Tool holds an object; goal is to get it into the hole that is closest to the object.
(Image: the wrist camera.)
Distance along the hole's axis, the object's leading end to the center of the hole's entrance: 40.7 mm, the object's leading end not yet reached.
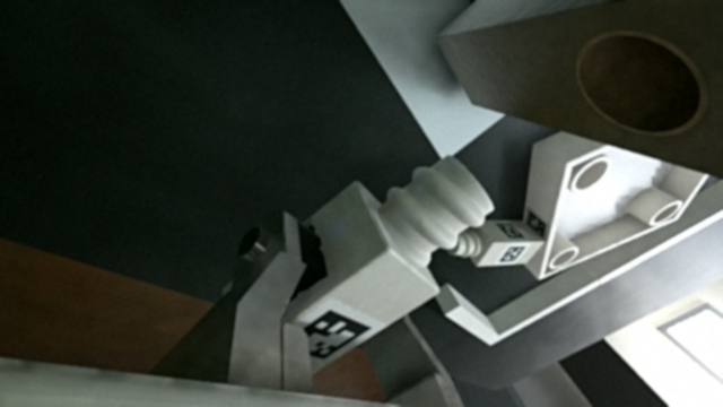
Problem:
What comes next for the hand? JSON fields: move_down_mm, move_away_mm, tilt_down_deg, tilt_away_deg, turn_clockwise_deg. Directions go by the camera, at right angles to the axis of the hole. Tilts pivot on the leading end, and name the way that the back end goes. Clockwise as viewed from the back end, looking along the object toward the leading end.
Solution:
{"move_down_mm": 4.3, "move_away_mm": -2.4, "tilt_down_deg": 0, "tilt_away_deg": 1, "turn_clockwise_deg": 0}
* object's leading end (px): (469, 181)
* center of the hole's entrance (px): (629, 87)
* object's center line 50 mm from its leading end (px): (336, 278)
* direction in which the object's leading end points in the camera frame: [0.77, -0.60, -0.20]
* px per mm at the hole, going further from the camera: 3.4
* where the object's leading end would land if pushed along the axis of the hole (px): (609, 79)
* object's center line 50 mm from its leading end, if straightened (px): (338, 277)
